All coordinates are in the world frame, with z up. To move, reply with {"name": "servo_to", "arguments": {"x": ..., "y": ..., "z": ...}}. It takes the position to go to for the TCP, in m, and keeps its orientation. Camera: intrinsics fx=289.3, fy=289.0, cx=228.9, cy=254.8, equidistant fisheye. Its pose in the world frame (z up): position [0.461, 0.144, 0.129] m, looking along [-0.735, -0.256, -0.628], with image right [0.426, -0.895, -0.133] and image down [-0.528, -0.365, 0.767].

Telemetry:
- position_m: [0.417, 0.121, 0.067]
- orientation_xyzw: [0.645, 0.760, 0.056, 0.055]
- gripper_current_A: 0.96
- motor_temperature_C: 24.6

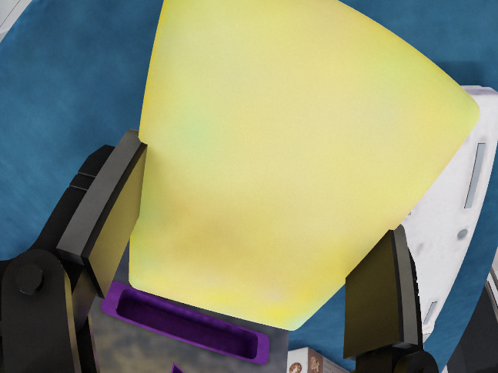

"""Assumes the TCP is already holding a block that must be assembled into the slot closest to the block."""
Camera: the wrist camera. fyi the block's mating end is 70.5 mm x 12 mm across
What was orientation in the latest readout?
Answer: [0.645, 0.760, 0.056, 0.055]
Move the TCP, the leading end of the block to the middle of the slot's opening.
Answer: {"name": "servo_to", "arguments": {"x": 0.388, "y": 0.122, "z": 0.068}}
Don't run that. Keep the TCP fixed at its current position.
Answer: {"name": "servo_to", "arguments": {"x": 0.417, "y": 0.121, "z": 0.067}}
